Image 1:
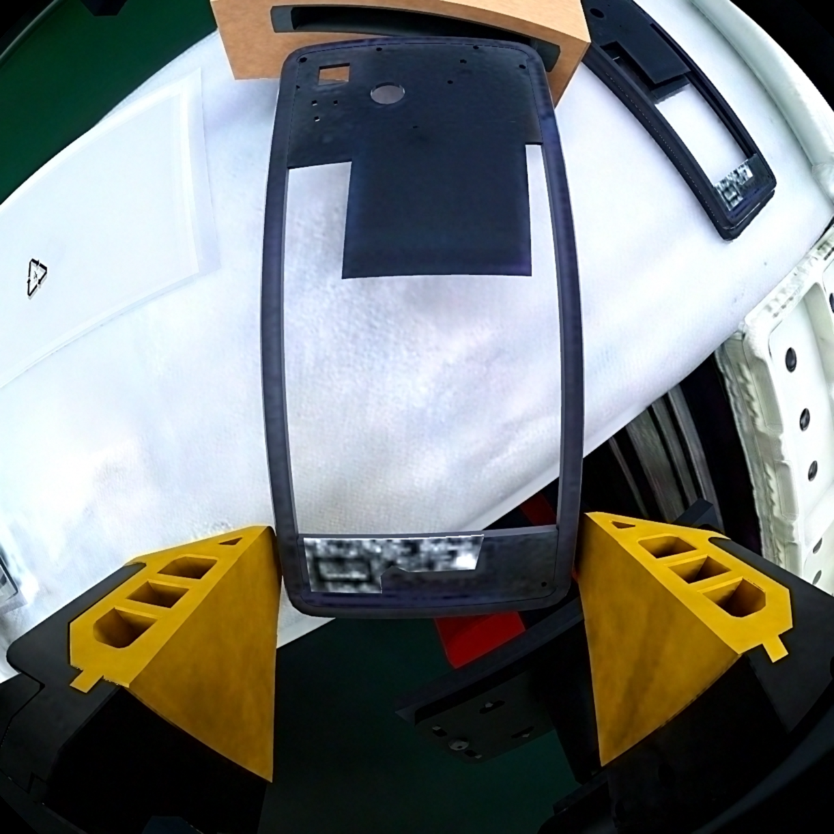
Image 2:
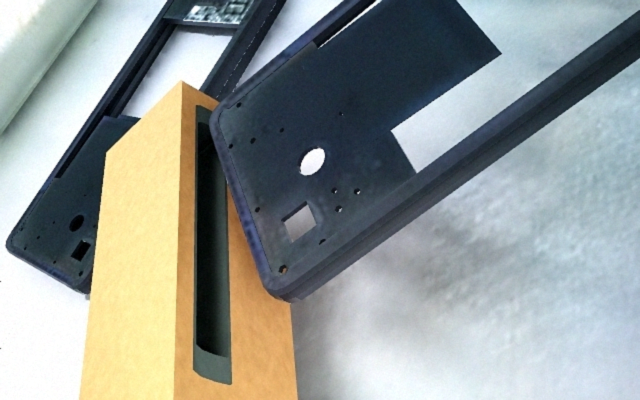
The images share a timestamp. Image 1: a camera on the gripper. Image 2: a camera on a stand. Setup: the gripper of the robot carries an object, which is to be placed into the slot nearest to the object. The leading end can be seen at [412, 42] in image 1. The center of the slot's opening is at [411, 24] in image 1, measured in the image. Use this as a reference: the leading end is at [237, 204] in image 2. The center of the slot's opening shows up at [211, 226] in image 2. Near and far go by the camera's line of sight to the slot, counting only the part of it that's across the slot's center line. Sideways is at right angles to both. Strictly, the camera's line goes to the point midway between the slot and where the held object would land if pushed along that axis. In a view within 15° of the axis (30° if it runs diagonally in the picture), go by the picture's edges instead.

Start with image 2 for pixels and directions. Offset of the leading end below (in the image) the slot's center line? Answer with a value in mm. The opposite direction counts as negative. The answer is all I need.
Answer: -0.4
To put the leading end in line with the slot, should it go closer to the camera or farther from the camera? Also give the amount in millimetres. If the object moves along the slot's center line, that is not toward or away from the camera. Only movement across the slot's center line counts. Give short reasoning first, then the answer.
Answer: Image 2: leading end at [237, 204], slot at [211, 226]
Image 1: leading end at [412, 42], slot at [411, 24]
Let g be the gap along the axis, d the offset away from image 2's camera, and s the offset downward in image 2
s ≈ -0.4 mm
In image 2 it looks 9.4 mm out along the axis: 0.78 g + 0.63 d = 9.4
In image 1 it looks 2.7 mm across the axis (right is positive): 0.92 d - 0.38 s = 2.7
Solving: g = 9.8 mm, d = 2.8 mm
Answer: 2.8 mm closer
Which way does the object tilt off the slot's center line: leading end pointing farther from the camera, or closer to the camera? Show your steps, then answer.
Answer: If it were straight, the object would be seen about 54° from end-on
It's seen about 71° from end-on
Its back end leans 71 - 54 = 17° farther from the camera, so its leading end points closer to the camera
Answer: closer
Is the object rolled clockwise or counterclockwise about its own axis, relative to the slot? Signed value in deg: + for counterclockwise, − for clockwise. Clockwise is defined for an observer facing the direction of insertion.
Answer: +4
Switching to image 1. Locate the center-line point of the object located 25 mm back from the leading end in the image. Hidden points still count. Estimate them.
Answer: [414, 97]
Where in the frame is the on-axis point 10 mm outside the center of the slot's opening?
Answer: [404, 37]
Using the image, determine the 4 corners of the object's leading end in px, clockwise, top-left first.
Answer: [293, 46], [530, 41], [525, 56], [298, 60]
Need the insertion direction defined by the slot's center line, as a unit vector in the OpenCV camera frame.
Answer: [0.18, -0.98, 0.10]
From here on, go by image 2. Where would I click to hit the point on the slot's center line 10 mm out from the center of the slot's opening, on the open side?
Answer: [234, 208]
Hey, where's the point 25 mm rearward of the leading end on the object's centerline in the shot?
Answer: [308, 149]
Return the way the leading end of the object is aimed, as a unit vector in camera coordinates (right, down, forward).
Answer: [-0.78, 0.58, 0.24]
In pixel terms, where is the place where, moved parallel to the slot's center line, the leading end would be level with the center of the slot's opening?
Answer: [215, 221]
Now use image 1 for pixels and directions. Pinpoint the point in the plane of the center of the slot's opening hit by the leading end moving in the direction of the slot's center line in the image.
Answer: [418, 29]
